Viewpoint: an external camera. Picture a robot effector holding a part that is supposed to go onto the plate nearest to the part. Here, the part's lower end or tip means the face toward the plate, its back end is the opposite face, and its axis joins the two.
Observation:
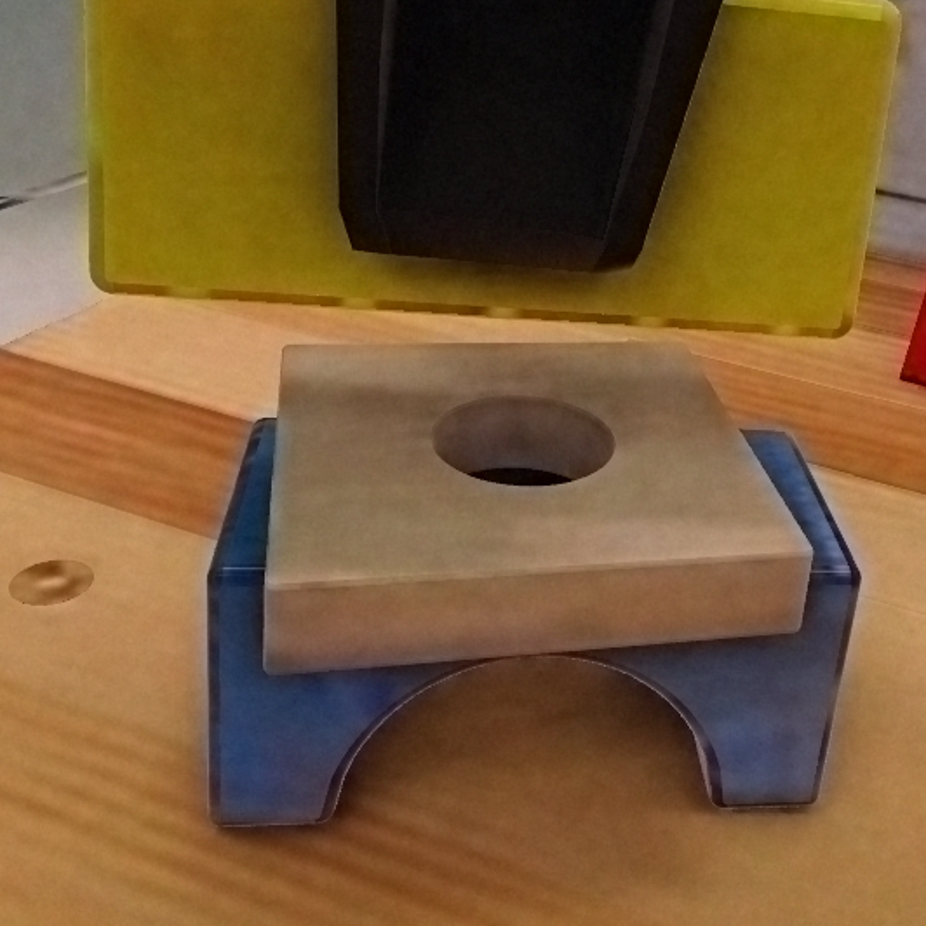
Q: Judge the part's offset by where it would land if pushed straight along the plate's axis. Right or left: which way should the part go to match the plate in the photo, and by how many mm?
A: Right, 4 mm
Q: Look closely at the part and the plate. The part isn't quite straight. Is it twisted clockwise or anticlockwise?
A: clockwise
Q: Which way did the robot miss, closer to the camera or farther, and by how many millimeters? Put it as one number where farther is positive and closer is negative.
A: -2 mm
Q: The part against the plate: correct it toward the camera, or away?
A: away
